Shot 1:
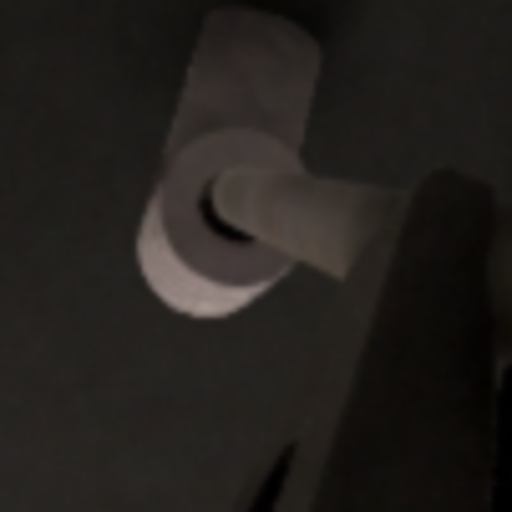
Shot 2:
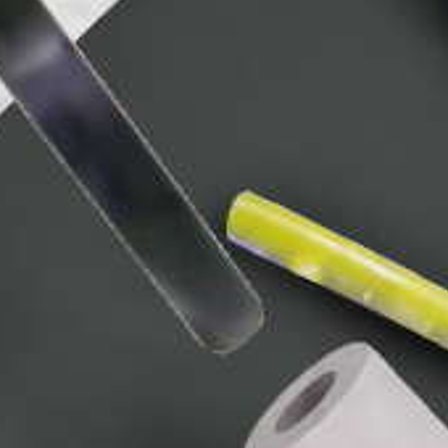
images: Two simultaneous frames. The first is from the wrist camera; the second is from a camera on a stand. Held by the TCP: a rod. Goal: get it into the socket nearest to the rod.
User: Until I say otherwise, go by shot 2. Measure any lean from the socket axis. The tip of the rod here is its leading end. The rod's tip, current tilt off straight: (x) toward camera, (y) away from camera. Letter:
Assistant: y
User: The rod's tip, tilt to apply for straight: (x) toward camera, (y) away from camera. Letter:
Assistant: x
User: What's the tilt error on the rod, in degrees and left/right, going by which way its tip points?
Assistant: 7° left
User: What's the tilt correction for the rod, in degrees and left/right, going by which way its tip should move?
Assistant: 7° right
